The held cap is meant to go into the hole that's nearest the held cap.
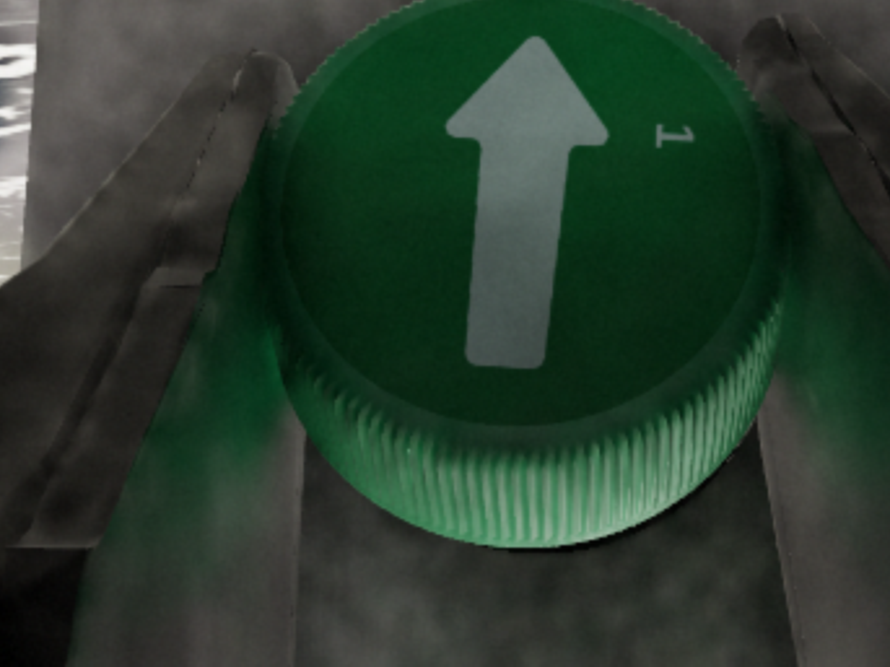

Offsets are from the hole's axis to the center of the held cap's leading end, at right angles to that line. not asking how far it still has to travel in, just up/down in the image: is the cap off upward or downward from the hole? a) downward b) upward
a

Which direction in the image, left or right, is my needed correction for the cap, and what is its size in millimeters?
Right, 1 mm

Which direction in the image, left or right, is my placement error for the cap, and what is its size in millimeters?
Left, 1 mm

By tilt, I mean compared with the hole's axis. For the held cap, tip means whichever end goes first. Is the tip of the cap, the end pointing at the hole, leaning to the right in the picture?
Yes

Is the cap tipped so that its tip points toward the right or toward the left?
Its tip points toward the right.

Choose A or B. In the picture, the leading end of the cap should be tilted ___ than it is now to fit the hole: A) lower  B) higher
B

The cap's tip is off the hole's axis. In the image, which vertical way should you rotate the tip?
Up
